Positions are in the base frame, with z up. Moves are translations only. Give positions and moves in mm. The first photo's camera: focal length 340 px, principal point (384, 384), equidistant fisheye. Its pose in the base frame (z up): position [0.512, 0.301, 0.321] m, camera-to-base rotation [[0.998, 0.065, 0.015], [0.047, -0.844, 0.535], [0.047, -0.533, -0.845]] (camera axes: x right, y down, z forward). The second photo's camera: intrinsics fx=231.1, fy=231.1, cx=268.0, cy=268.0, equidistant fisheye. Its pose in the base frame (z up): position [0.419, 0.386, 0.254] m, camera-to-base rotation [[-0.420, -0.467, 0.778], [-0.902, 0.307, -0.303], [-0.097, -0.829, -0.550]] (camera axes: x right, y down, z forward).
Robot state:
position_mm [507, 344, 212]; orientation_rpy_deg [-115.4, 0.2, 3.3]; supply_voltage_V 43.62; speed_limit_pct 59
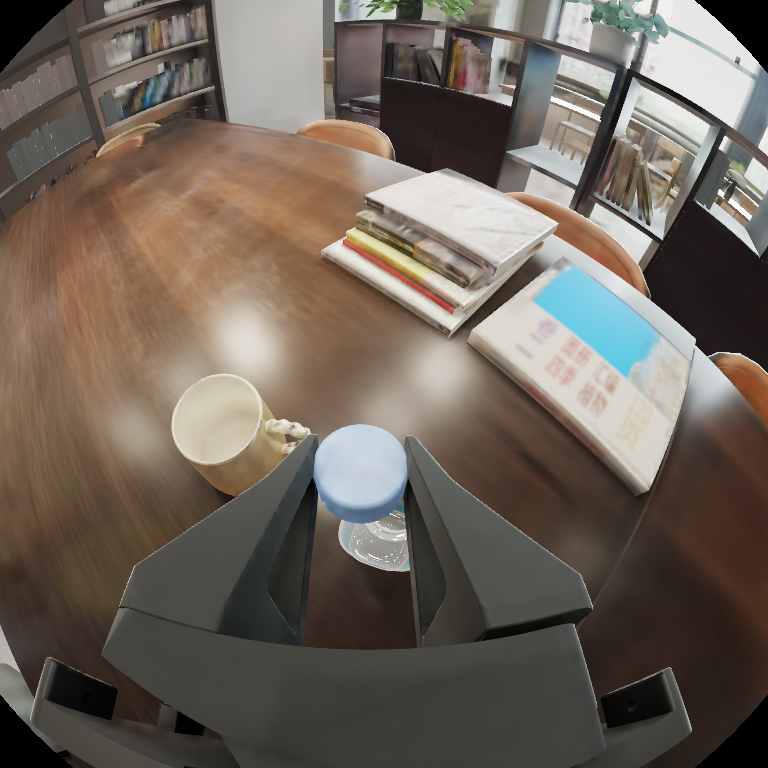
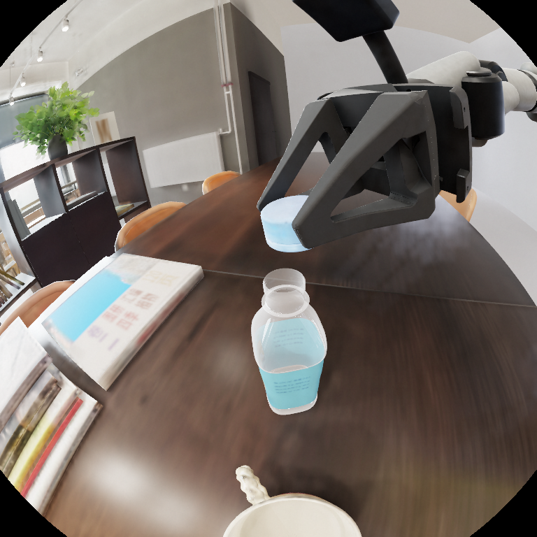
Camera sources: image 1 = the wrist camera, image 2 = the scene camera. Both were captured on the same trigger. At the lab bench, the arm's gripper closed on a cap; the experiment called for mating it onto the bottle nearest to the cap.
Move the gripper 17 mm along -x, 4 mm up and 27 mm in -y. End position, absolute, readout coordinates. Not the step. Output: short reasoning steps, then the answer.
Now at [507, 344, 212]
Move by [-17, -27, 4]
x: 507 - 17 = 490
y: 344 - 27 = 317
z: 212 + 4 = 216
Final answer: [490, 317, 216]

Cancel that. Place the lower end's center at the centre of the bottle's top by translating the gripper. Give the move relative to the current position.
[16, 2, -37]
